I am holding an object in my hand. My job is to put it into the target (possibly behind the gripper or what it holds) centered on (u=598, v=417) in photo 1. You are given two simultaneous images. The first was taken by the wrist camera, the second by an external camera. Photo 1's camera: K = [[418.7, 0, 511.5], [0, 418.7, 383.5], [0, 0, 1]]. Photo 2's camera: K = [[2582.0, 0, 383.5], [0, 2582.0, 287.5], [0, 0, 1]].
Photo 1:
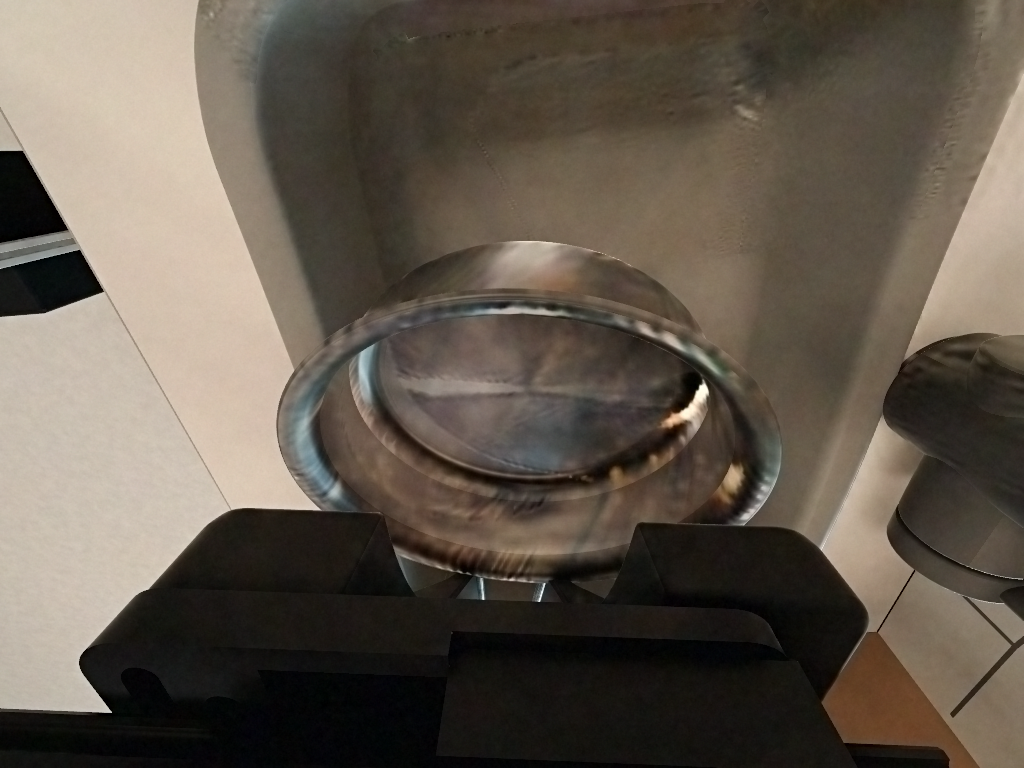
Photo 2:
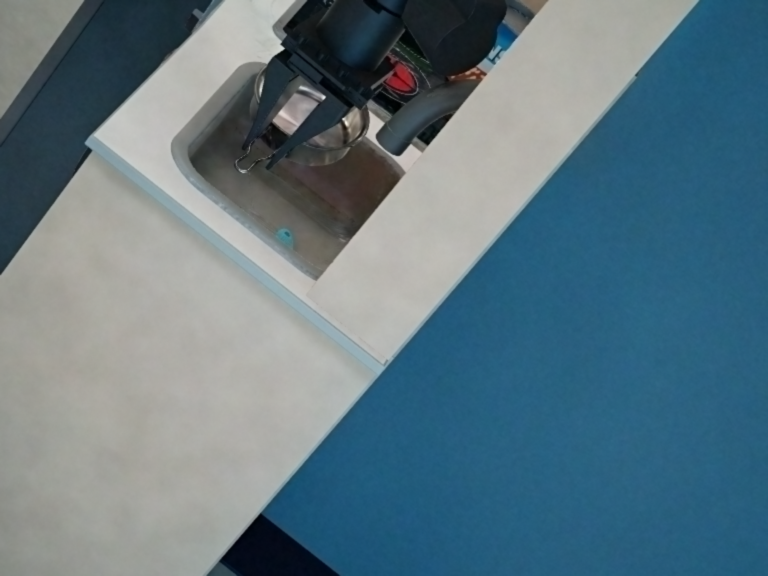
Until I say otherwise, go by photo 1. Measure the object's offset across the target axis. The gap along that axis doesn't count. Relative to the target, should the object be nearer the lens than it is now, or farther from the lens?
Farther
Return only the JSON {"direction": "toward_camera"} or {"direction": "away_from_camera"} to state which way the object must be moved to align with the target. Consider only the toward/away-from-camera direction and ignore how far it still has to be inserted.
{"direction": "away_from_camera"}
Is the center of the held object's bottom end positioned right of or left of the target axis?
left
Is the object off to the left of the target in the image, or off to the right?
It's off to the left.
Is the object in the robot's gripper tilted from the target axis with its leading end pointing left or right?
right
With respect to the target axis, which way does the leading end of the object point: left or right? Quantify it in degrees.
right, 8.5°
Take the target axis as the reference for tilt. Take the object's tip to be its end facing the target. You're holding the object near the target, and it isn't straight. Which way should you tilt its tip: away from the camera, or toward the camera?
away
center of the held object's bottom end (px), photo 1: (526, 390)
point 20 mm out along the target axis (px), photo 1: (611, 457)
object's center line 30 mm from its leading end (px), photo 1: (517, 492)
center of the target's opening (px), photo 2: (301, 169)
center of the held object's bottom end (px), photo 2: (298, 128)
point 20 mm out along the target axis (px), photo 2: (315, 151)
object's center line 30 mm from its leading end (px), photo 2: (312, 103)
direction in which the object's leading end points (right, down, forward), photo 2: [-0.39, 0.61, 0.69]
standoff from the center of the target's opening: 16.4 mm
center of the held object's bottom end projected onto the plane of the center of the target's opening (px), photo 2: (287, 142)
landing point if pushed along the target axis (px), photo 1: (524, 362)
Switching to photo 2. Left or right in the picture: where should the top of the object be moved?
Right
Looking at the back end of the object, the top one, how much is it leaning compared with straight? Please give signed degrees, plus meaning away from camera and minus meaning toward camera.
-14.8°
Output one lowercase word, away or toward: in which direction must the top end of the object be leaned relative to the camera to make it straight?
away
